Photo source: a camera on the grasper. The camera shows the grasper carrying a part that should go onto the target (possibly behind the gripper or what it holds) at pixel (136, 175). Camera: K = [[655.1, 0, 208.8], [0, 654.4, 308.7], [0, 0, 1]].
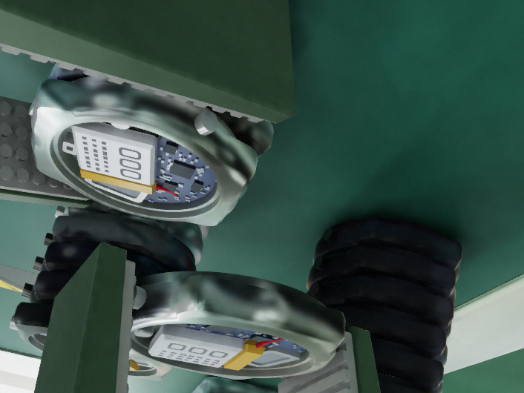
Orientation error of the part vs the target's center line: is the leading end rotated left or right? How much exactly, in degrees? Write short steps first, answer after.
Leading end at (225, 308)
10 mm back along its center line: (219, 355)
If it were straight, that would be at (215, 354)
The difference has a component of 4.7 px right
At about 4.98 px/mm, that's 4.7 / 4.98 = 0.9 mm
Its tail end leans asin(0.9 / 10) = 5° that way, so its leading end points left
Answer: 5° left

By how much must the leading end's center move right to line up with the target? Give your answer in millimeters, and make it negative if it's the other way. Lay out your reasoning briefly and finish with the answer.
Leading end at (225, 308), target at (136, 175)
Gap along the axis ≈ 24.8 mm
Pushed straight on, it lands at (249, 202)
Its miss has a component of 116.2 px right
Scale that way ≈ 4.64 px/mm
Offset = 116.2 / 4.64 = 25.0 mm
Answer: -25.0

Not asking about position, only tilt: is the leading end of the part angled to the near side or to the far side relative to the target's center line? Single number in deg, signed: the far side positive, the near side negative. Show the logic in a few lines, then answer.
If it were straight, the part would be seen about 72° from end-on
It's seen about 72° from end-on
Its tail end leans 72 - 72 = 0°
Answer: 0
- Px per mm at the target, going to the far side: 2.2
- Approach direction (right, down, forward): [0.22, -0.93, 0.31]
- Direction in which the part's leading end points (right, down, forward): [0.12, -0.94, 0.31]
